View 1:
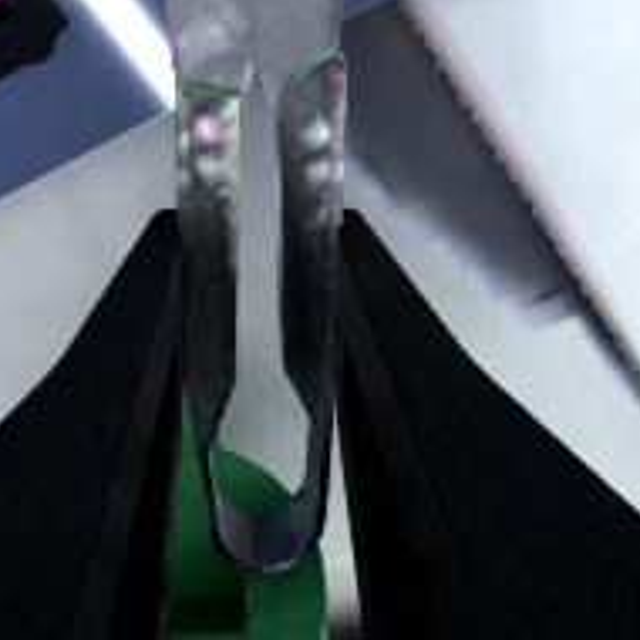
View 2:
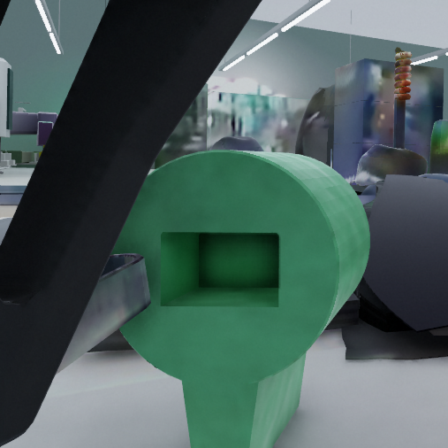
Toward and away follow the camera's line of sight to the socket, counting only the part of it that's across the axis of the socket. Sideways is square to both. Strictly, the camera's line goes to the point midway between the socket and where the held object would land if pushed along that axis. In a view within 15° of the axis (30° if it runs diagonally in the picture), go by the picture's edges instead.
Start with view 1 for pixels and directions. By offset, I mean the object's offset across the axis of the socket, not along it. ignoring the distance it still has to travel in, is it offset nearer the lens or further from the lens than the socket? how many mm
nearer the lens, 0.9 mm

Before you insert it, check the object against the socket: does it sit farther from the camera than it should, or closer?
Closer

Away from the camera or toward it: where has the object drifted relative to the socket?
Toward it

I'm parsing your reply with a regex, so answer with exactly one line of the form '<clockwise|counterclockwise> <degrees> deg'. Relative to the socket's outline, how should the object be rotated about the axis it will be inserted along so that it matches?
clockwise 6 deg

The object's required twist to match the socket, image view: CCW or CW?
CW

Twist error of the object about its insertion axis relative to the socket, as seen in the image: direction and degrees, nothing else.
counterclockwise 6°

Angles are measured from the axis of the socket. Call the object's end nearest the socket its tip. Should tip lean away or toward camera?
away

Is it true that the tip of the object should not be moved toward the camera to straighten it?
Yes

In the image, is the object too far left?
No
